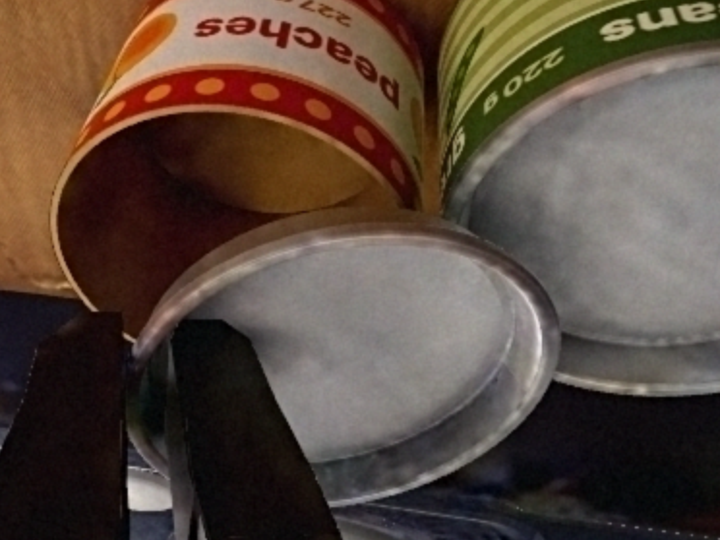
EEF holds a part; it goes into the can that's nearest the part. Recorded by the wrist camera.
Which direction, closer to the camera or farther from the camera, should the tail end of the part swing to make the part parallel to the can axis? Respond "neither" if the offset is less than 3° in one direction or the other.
neither
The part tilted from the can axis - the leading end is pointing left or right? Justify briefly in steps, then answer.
Leading end at [327, 349]
10 mm back along its center line: [341, 399]
If it were straight, that would be at [322, 399]
The difference has a component of 18.5 px right
At about 6.69 px/mm, that's 18.5 / 6.69 = 2.8 mm
Its tail end leans asin(2.8 / 10) = 16° that way, so its leading end points left
Answer: left
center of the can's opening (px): [230, 261]
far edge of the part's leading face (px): [303, 456]
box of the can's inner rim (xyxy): [59, 108, 416, 374]
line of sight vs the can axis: 45°
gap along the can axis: 16.0 mm
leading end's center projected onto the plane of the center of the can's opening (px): [335, 279]
